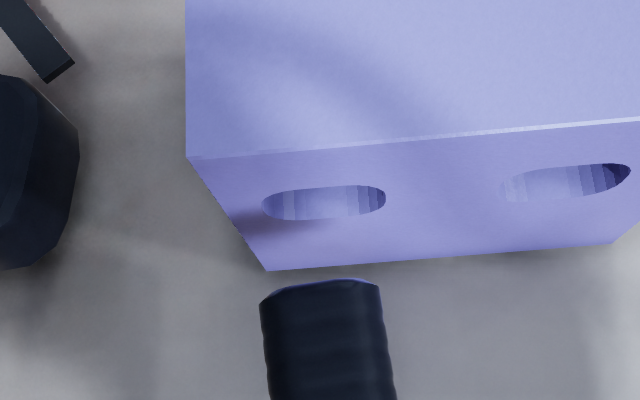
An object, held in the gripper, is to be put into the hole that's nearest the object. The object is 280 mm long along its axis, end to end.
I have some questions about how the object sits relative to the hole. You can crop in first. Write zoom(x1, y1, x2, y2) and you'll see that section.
zoom(140, 30, 510, 400)
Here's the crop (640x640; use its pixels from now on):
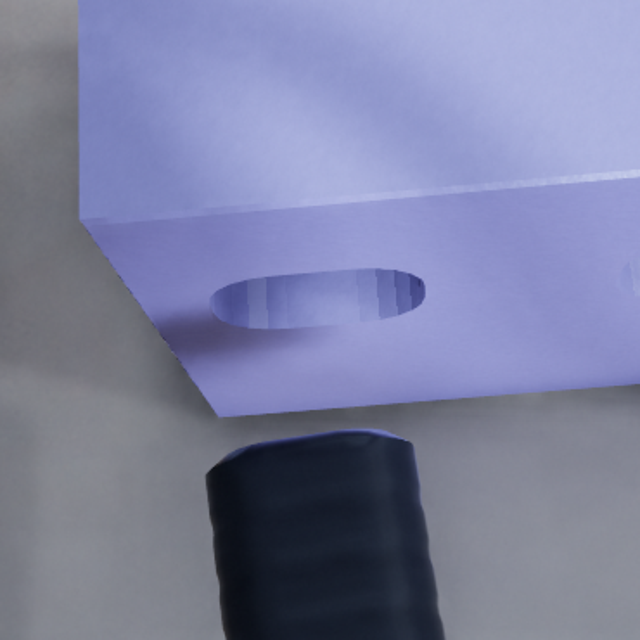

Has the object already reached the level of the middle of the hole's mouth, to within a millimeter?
No

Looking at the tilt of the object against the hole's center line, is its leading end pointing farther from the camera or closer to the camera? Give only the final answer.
Farther

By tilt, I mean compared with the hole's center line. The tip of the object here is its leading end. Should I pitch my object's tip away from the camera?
No.

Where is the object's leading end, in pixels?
x=308, y=453

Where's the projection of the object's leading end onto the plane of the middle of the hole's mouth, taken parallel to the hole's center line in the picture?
x=299, y=315

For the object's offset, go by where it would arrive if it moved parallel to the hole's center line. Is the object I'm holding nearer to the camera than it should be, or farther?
It's farther than it should be.

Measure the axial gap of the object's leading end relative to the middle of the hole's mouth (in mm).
20.2

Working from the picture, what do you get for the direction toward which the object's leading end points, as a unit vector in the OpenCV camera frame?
[-0.14, -0.91, 0.38]

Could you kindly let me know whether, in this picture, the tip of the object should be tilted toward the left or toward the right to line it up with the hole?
The tip should be tilted toward the right.

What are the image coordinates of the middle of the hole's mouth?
x=318, y=300

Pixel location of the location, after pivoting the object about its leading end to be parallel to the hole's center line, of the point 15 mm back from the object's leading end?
x=315, y=563

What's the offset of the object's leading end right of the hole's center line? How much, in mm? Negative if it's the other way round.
-2.8

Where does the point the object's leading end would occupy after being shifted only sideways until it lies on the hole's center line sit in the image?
x=328, y=443

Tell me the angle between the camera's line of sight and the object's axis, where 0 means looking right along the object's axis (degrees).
75

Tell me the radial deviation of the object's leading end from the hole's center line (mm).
6.6
